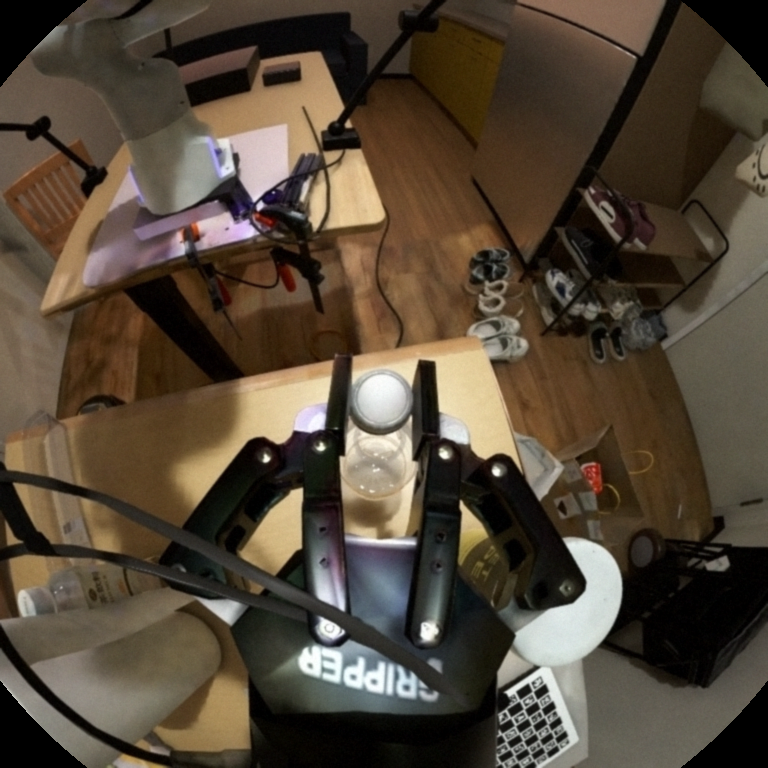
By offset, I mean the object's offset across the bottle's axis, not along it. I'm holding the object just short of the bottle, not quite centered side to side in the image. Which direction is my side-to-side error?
Leftward.
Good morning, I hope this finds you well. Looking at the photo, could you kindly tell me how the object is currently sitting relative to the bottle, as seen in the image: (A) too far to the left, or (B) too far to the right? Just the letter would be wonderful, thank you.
A
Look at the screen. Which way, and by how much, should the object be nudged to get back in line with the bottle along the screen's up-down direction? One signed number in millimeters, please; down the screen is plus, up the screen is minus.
+5 mm
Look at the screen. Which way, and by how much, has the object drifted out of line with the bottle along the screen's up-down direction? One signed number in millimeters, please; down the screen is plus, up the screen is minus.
-5 mm
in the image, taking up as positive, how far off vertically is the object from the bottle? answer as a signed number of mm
+5 mm
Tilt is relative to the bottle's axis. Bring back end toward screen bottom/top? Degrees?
Toward screen top, 8°
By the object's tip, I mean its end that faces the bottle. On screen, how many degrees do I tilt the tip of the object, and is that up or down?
8°, down
